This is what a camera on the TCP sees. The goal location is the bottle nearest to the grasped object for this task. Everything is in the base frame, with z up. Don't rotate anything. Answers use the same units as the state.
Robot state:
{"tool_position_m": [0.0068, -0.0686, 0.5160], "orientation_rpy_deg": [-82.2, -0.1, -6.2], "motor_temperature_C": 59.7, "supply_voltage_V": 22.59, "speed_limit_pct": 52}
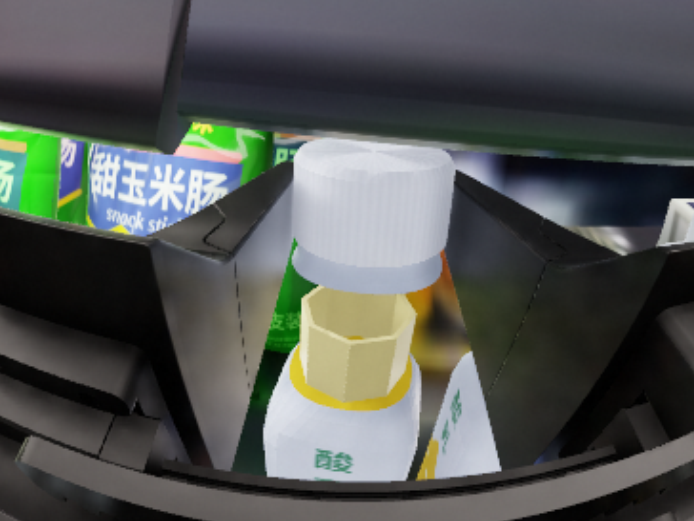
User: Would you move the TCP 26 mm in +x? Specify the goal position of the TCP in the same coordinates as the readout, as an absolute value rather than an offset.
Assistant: [0.0328, -0.0686, 0.5160]
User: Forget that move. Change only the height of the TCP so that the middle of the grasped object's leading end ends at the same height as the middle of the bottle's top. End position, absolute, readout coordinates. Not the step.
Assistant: [0.0068, -0.0686, 0.4972]
